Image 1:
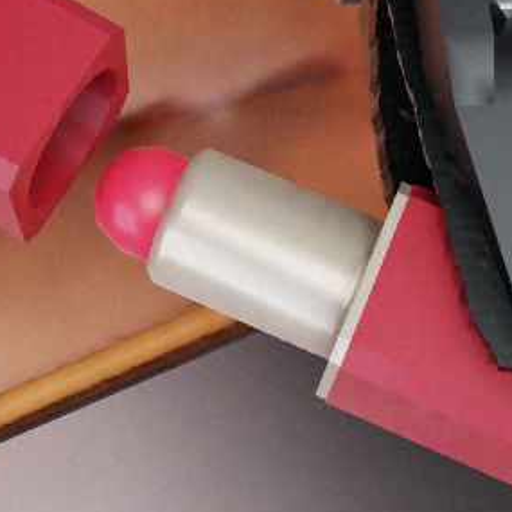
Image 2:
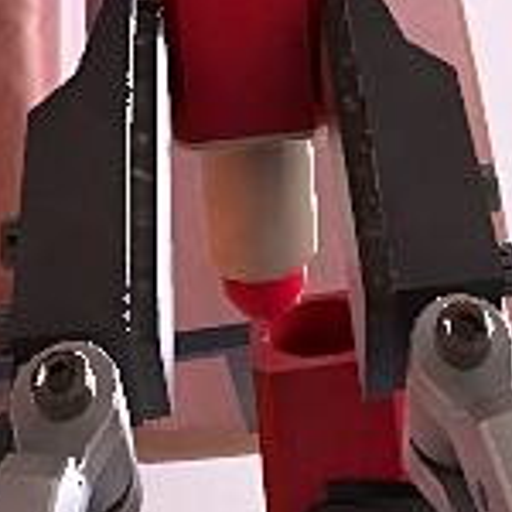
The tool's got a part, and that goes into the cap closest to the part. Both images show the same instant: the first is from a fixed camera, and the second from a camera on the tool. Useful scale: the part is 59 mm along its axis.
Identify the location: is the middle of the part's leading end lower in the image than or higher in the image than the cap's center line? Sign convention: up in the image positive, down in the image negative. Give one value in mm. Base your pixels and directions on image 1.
-2.4
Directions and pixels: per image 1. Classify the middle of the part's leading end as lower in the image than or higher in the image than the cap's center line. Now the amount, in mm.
2.4 mm lower
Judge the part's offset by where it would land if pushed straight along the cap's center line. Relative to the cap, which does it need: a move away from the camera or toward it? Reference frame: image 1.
toward
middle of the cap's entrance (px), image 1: (73, 138)
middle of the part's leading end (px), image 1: (102, 181)
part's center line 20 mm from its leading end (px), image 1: (273, 254)
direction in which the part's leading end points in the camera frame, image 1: [-0.91, -0.37, 0.18]
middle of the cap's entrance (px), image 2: (323, 326)
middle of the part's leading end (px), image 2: (267, 309)
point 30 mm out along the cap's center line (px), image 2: (303, 115)
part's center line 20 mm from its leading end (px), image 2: (256, 176)
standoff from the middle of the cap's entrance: 3.3 mm
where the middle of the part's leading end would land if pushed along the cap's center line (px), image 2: (269, 333)
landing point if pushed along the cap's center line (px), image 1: (76, 166)
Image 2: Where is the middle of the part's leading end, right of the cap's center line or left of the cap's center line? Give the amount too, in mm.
7.7 mm left
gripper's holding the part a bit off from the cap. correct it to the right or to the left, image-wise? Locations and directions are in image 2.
to the right
